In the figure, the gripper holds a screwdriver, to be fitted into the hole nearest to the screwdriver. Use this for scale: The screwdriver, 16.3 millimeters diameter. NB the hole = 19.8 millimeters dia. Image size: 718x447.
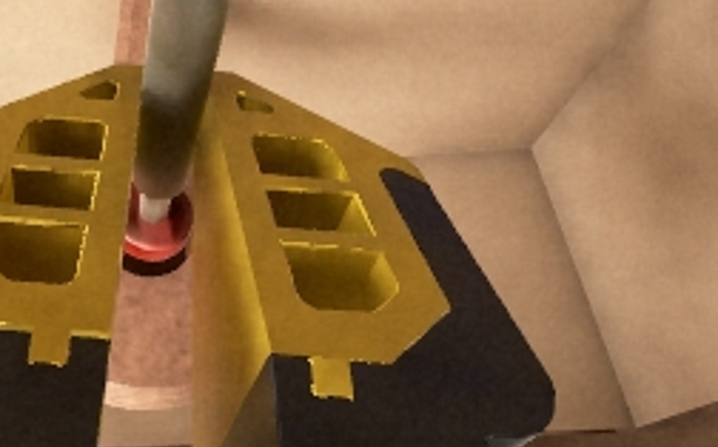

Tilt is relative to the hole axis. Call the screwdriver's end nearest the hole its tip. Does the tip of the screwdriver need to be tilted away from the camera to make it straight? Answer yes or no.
yes
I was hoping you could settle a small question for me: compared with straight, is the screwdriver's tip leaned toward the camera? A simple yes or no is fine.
Yes
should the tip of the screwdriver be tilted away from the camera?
yes
